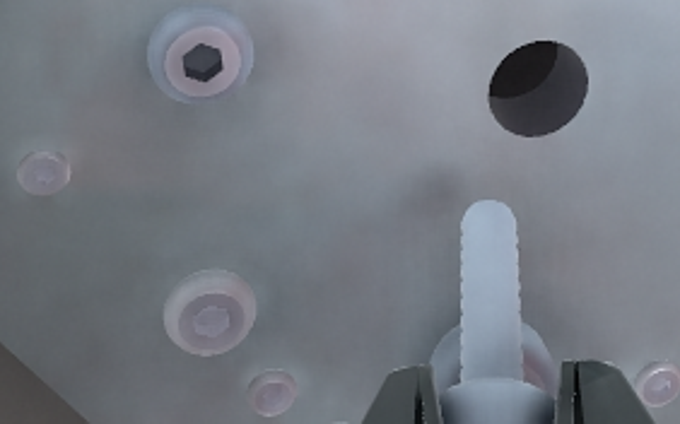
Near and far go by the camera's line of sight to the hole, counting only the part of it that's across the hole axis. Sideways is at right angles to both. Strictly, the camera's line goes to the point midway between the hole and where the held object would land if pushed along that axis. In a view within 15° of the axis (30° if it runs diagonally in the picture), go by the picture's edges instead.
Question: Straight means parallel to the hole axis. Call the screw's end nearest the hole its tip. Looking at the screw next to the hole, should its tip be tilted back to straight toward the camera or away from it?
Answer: Its tip should be tilted back away from the camera.

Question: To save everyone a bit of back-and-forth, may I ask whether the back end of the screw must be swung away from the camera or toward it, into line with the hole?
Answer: Toward

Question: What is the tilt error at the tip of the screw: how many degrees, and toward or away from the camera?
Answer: 1.7° toward the camera

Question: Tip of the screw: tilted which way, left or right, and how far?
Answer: 18.0° to the right

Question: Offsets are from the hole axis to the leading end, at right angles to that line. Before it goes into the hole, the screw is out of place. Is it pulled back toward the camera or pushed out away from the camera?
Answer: Pushed out

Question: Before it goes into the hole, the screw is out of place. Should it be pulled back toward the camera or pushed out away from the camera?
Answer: Pulled back

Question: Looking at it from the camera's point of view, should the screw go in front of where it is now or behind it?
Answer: front

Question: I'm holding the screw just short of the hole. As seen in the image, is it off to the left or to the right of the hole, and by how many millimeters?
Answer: To the left, 10.3 mm

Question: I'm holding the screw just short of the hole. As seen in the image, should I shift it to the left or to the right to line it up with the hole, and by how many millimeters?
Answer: To the right, 10.3 mm
